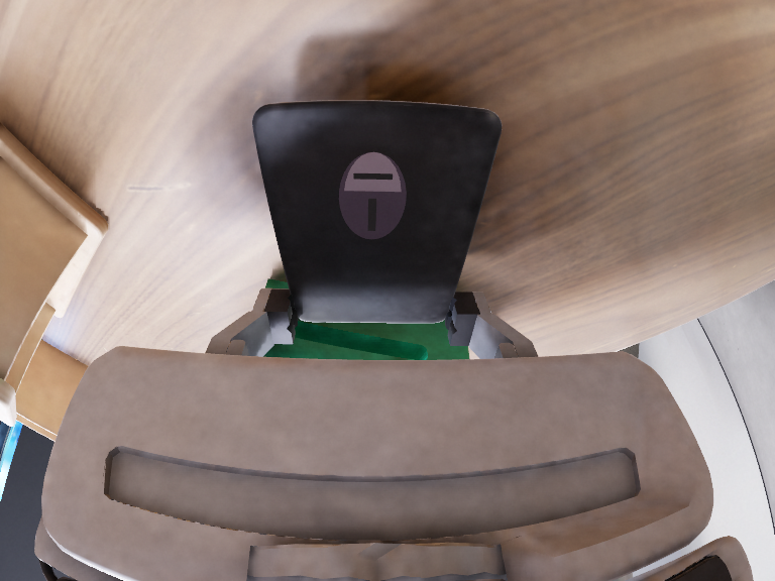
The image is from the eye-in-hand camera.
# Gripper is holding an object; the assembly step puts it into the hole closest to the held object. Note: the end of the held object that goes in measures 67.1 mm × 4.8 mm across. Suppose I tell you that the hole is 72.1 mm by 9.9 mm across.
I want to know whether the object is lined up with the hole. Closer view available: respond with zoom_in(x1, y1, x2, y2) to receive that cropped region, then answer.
zoom_in(190, 0, 600, 410)
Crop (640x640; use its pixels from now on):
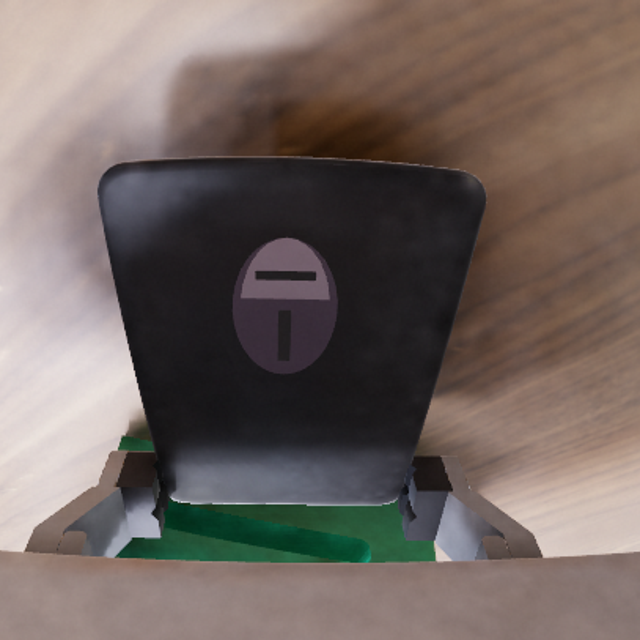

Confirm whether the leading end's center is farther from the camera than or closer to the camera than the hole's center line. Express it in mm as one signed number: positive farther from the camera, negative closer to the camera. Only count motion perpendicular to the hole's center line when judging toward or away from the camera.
-1.5

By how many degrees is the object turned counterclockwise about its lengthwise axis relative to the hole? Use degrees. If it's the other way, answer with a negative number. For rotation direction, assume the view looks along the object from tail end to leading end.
3

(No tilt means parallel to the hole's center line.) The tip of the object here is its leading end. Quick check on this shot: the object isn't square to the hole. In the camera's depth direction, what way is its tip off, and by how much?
Away from the camera, 8°

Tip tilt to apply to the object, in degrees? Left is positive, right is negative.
+13°

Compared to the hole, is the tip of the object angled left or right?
Right.

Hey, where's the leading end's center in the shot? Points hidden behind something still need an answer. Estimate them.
(284, 500)

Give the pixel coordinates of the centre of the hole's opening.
(265, 534)

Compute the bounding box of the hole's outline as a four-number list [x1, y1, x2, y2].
[153, 502, 370, 563]

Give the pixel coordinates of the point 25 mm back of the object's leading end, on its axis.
(285, 446)

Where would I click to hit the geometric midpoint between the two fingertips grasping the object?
(284, 469)

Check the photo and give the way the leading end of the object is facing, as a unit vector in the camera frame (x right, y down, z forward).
[-0.05, 0.61, 0.79]

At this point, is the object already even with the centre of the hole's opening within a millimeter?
No

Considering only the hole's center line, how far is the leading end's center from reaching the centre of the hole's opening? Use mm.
21.6 mm

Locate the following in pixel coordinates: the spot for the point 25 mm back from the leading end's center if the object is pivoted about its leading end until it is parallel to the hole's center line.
(310, 445)

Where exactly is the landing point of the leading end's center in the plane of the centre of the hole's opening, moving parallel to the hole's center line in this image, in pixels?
(266, 538)
